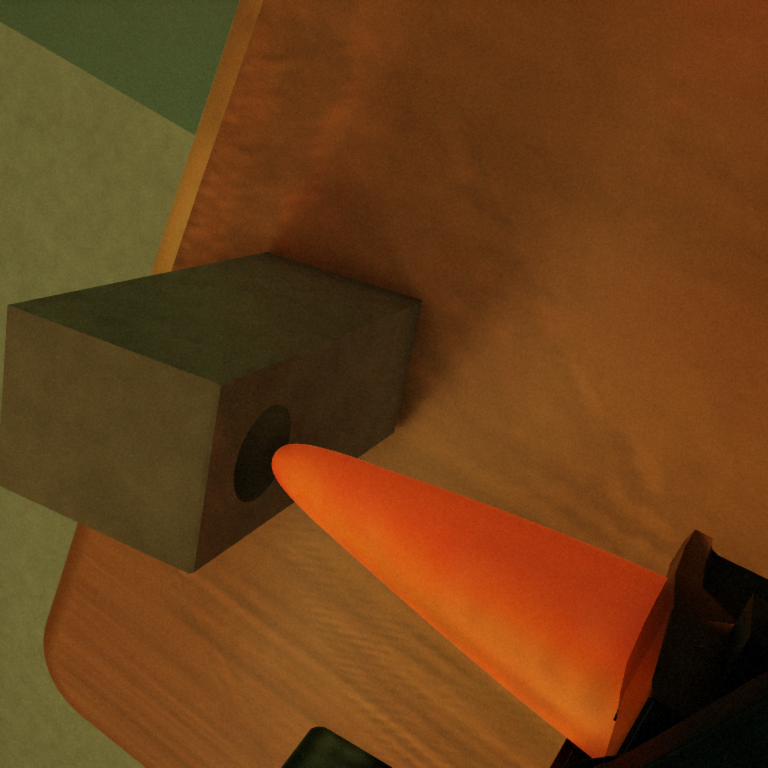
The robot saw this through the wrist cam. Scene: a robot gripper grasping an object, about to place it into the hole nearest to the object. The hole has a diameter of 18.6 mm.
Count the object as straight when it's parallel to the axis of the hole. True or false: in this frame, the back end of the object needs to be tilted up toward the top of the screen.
True
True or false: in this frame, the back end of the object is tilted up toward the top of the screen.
False
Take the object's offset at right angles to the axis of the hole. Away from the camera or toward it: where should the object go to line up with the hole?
Away from it
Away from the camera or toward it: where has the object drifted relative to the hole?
Toward it
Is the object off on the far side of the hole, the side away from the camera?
No
